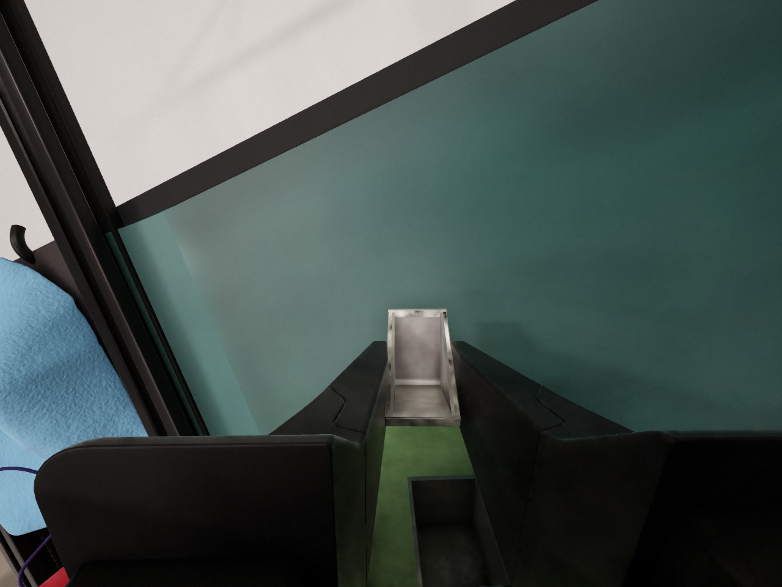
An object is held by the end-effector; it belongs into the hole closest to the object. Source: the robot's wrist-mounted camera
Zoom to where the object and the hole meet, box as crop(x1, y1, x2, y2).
crop(170, 117, 640, 587)
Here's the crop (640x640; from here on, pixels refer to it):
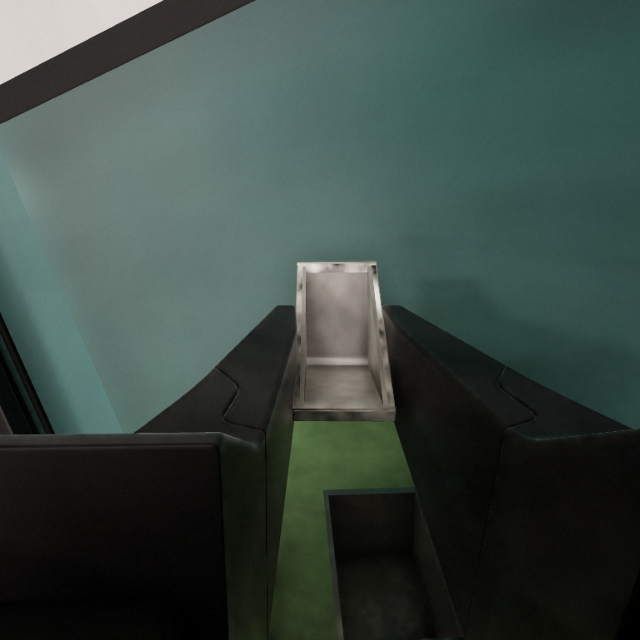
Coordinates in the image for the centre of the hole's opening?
[385, 554]
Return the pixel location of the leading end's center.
[339, 395]
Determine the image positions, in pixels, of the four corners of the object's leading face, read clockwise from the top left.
[298, 374], [375, 375], [396, 424], [292, 423]
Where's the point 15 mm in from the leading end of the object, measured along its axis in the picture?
[339, 324]
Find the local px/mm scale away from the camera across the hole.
4.4
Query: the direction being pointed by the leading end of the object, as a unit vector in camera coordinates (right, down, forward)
[0.01, 1.00, 0.01]
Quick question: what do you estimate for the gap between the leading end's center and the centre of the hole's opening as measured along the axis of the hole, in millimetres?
24.1
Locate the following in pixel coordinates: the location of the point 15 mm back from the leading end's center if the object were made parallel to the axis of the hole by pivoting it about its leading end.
[339, 329]
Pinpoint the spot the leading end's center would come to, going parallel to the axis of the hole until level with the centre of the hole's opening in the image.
[340, 494]
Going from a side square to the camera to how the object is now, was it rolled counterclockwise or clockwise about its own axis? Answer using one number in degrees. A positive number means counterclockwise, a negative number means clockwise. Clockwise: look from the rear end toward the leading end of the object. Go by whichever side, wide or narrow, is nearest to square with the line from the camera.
+2.8
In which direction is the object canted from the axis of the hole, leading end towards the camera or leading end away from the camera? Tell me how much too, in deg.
12.4° towards
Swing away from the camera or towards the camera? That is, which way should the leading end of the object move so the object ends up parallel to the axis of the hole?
away
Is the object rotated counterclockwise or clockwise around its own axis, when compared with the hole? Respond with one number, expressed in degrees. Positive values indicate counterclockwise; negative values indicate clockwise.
-2.8
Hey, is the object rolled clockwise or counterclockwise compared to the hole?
clockwise
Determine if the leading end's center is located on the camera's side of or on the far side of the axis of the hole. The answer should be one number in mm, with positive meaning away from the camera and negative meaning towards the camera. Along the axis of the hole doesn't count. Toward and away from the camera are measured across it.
+15.0
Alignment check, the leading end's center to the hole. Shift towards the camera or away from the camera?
towards
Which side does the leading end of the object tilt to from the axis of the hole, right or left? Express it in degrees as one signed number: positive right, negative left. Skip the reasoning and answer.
+0.8
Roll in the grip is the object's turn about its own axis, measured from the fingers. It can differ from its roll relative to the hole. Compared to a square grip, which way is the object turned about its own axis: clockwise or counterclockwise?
clockwise
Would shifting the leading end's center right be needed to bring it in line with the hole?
yes
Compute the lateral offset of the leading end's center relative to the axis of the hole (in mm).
17.7
